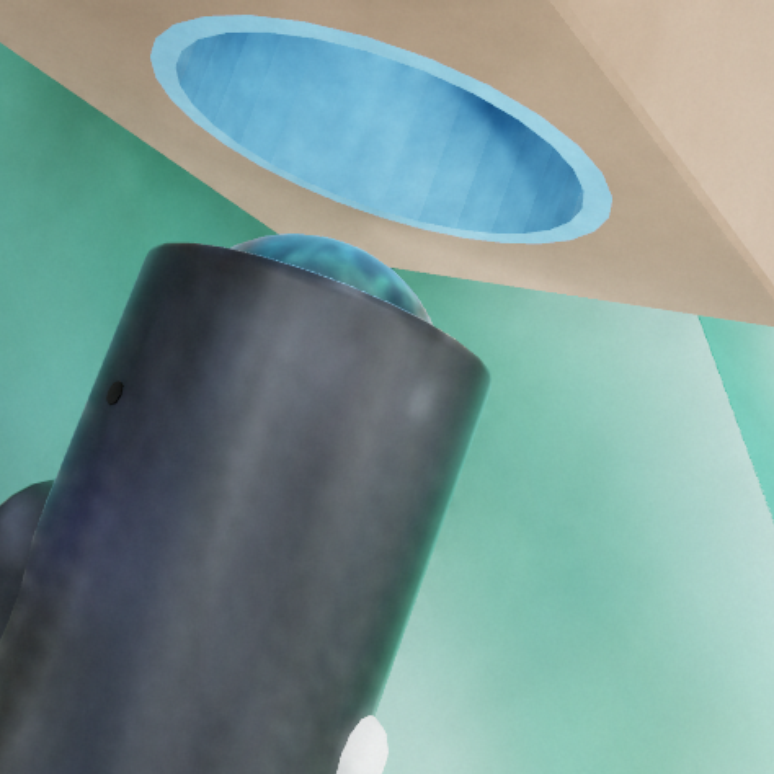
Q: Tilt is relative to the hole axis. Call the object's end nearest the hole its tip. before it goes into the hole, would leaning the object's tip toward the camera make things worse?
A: no
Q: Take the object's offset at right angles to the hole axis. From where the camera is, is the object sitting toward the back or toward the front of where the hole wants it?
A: back
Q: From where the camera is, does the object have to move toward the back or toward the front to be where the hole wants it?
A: front
